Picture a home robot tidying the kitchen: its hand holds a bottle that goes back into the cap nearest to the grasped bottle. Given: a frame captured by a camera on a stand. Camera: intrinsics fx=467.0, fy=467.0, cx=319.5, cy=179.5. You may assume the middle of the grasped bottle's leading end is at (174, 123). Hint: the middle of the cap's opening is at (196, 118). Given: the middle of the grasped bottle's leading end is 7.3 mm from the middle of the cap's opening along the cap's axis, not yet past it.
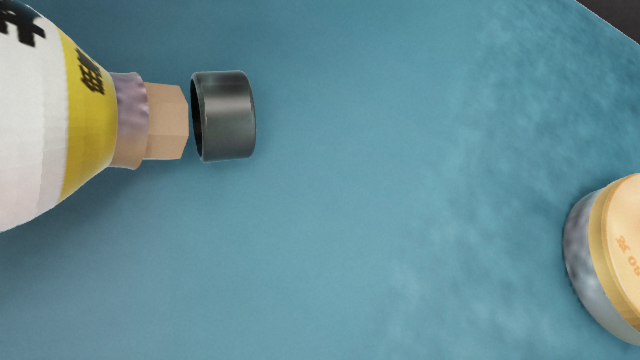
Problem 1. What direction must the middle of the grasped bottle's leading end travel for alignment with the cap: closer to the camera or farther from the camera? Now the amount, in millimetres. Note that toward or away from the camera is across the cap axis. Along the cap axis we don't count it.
Can't tell exactly from this view: probably between 1.0 mm closer and 13.0 mm farther. I'd look again from closer, or from another side.

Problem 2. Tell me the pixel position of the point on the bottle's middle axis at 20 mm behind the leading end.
(107, 120)

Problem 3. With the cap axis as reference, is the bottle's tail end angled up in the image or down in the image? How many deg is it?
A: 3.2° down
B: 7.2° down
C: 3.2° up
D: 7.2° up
D

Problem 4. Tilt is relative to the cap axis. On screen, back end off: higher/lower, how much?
Higher, 7.2°

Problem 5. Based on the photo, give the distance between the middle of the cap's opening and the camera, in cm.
16.1 cm

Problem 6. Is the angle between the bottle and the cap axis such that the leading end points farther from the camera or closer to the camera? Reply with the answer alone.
farther

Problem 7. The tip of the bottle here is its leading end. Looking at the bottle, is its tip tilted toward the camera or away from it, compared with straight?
away

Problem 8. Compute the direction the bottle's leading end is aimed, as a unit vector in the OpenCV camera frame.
[0.78, -0.02, 0.63]

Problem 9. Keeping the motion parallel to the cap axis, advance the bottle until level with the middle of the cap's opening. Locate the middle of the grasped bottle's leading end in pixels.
(197, 121)

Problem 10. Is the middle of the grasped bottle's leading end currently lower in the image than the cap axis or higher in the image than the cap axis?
lower

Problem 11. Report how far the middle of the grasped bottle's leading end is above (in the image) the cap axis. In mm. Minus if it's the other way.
-1.1

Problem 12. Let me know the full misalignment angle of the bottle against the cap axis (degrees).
19.5
